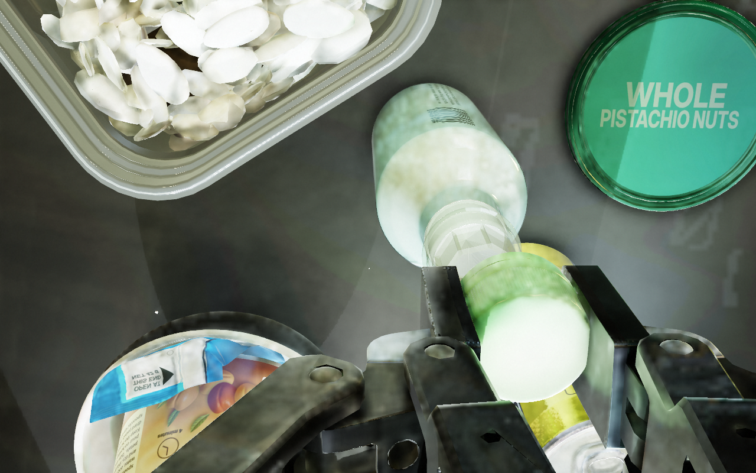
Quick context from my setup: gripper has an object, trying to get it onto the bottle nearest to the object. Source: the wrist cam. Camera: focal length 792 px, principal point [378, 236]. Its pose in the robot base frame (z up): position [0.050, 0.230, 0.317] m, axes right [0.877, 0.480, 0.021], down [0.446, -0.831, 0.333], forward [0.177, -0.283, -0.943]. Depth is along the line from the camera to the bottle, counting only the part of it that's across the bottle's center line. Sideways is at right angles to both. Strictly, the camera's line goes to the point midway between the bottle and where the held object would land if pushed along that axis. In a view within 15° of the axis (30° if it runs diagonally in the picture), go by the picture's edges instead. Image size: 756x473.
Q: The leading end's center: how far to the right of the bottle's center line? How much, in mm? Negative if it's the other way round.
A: 4.1

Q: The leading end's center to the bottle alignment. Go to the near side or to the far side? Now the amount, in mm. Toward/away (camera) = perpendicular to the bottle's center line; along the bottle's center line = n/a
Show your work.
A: Leading end at [511, 305], bottle at [482, 283]
Gap along the axis ≈ 21.9 mm
Pushed straight on, it lands at [494, 266]
Its miss has a component of 11.5 px to the near side
Scale that way ≈ 3.88 px/mm
Offset = 11.5 / 3.88 = 3.0 mm
So: 3.0 mm to the far side

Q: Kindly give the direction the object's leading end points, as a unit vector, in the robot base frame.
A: [-0.05, 0.06, -1.00]

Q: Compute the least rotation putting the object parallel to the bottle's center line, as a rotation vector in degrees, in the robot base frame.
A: [-3, -3, 0]

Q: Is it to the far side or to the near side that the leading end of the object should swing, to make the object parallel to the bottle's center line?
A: Far side

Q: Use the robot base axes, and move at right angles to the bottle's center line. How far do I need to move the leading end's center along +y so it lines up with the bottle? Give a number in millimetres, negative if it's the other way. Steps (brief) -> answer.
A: Move right ≈ -4.1 mm, along [0.62, 0.78, 0.00]
Move to the far side ≈ 3.0 mm, along [0.78, -0.62, 0.00]
y: -4.1 × 0.78 + 3.0 × -0.62 = -5.1 mm
So: -5.1

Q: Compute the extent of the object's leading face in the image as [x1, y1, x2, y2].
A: [451, 251, 570, 356]

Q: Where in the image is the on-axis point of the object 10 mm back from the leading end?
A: [520, 329]

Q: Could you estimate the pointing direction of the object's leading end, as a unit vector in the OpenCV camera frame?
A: [-0.04, -0.40, 0.91]

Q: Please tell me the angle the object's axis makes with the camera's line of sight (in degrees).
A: 31

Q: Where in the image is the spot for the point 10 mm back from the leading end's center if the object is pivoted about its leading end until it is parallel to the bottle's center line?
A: [520, 326]
